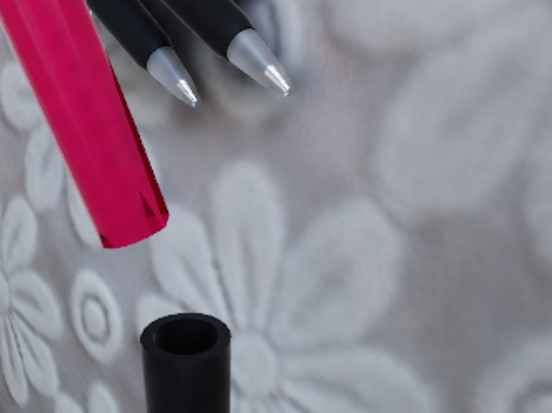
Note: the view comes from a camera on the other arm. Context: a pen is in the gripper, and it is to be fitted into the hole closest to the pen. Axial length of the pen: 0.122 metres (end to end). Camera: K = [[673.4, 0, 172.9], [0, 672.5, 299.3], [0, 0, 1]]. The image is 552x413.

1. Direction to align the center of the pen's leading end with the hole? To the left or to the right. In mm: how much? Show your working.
Leading end at (137, 231), hole at (186, 336)
Gap along the axis ≈ 13.9 mm
Pushed straight in, it lands at (145, 350)
Its miss has a component of 41.8 px to the left
Scale that way ≈ 9.12 px/mm
Offset = 41.8 / 9.12 = 4.6 mm
Answer: Right, 4.6 mm
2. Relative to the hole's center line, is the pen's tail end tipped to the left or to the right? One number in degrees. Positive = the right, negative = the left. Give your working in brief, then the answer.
Leading end at (137, 231)
20 mm back along its center line: (50, 26)
If it were straight, that would be at (123, 10)
The difference has a component of 75.9 px to the left
At about 11.68 px/mm, that's 75.9 / 11.68 = 6.5 mm
Its tail end leans asin(6.5 / 20) = 19° that way, so its leading end points to the right
Answer: -19
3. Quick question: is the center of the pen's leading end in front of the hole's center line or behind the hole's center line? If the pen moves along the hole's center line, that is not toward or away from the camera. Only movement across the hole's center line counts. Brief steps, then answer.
Leading end at (137, 231), hole at (186, 336)
Gap along the axis ≈ 13.9 mm
Pushed straight in, it lands at (145, 350)
Its miss has a component of 12.8 px toward the viewer
Scale that way ≈ 4.84 px/mm
Offset = 12.8 / 4.84 = 2.6 mm
Answer: In front
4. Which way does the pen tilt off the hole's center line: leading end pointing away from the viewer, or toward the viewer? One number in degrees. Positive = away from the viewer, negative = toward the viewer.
-7
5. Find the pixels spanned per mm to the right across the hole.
9.0
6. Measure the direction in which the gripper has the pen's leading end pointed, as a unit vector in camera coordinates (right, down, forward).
[0.36, 0.86, 0.35]
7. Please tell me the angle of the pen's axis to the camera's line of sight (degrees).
76 degrees
